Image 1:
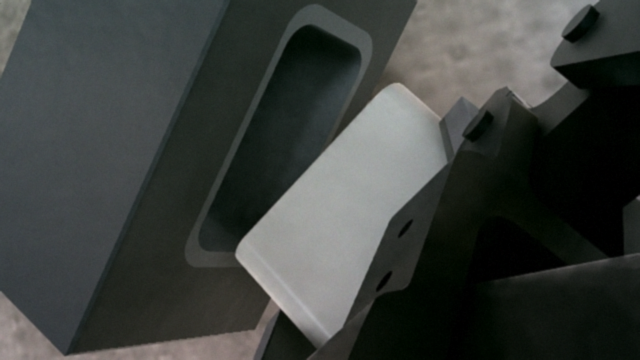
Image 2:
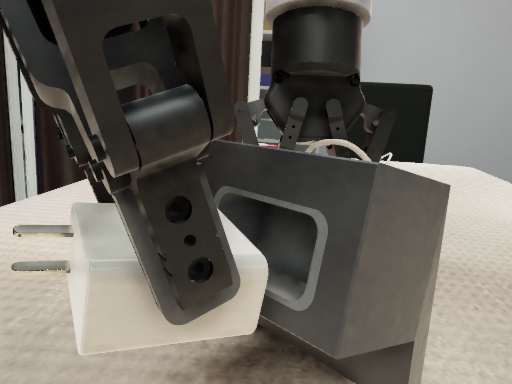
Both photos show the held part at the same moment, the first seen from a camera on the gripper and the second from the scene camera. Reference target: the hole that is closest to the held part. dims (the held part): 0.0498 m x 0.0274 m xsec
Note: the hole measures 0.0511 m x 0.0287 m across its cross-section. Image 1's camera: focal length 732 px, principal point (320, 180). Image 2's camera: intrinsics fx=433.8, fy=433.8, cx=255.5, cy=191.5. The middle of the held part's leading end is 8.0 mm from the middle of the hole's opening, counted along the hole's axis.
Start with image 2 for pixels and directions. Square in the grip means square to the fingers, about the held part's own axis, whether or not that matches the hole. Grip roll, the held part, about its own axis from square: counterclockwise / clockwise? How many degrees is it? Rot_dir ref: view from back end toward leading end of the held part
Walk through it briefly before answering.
Across its leading end, its midline runs from (224, 298) to (238, 227)
Square in the fingers, that would run from (227, 301) to (235, 225)
So it's rolled about 12° clockwise
=> clockwise, 12°
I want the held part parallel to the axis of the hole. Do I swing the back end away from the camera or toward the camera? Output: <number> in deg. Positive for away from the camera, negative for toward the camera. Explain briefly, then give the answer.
If it were straight, the held part would be seen about 49° from end-on
It's seen about 65° from end-on
Its back end leans 65 - 49 = 16° away from the camera, so its leading end points toward the camera
=> -16
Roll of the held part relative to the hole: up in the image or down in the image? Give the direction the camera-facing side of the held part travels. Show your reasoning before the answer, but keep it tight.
Across its leading end, its midline runs from (224, 298) to (238, 227)
Matched to the hole, that would run from (227, 301) to (235, 225)
So it's rolled about 11° down in the image
=> down
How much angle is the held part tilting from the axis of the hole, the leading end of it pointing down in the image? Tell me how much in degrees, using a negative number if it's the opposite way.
-3
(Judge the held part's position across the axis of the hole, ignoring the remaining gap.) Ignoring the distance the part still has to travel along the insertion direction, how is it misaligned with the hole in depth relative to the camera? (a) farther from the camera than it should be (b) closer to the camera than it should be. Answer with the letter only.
a
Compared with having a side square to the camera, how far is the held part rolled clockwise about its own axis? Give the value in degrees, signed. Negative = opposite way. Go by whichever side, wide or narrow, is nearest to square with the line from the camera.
29
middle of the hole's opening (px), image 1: (283, 147)
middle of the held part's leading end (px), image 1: (328, 177)
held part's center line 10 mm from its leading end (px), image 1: (359, 209)
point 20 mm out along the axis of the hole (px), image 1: (355, 190)
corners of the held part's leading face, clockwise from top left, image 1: (394, 73), (419, 109), (274, 263), (224, 255)
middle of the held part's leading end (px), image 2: (231, 263)
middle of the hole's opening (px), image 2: (257, 241)
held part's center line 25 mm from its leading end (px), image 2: (160, 266)
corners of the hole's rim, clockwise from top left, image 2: (222, 190), (321, 217), (301, 306), (207, 259)
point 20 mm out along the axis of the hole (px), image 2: (213, 238)
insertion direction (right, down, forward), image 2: [0.72, 0.12, 0.68]
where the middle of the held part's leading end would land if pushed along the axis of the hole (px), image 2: (248, 264)
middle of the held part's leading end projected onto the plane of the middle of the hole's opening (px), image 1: (301, 161)
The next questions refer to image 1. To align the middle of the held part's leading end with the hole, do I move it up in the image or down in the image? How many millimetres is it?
up, 0.6 mm
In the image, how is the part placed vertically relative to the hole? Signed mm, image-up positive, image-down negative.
-0.6 mm
